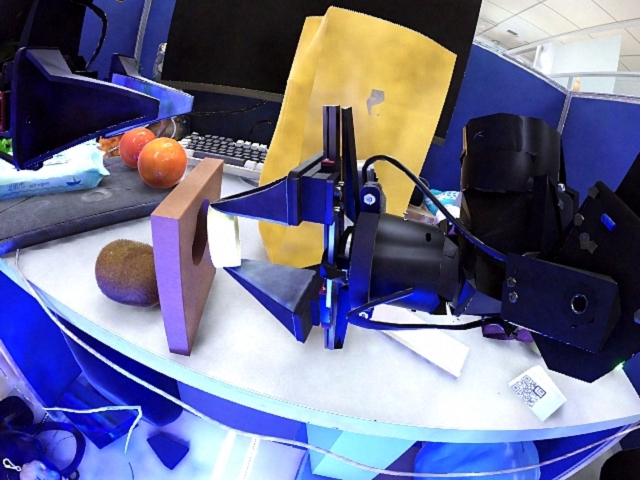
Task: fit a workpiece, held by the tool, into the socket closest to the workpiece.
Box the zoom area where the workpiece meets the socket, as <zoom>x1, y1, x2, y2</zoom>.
<zoom>150, 160, 280, 290</zoom>
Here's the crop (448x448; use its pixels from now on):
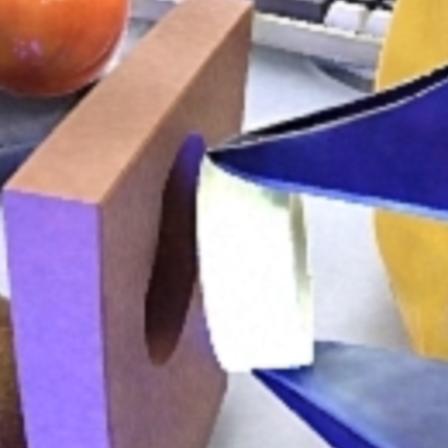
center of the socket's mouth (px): (178, 250)

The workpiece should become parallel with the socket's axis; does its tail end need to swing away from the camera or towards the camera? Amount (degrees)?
towards, 1°

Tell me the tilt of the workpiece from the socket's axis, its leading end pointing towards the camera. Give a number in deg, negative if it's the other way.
1
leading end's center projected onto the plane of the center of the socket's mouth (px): (177, 253)
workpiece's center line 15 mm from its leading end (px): (288, 253)
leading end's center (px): (217, 259)
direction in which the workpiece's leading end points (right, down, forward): [-0.98, 0.09, -0.20]

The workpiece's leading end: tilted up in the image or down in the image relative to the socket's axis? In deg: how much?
down, 14°

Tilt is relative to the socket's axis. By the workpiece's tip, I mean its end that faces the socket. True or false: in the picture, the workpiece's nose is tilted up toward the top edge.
False

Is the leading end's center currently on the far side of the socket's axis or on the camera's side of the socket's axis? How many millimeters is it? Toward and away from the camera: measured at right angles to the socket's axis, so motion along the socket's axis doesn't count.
Can't tell exactly from this view: somewhere between 12.0 mm to the camera's side and 3.0 mm to the far side. A closer look or another angle would help.
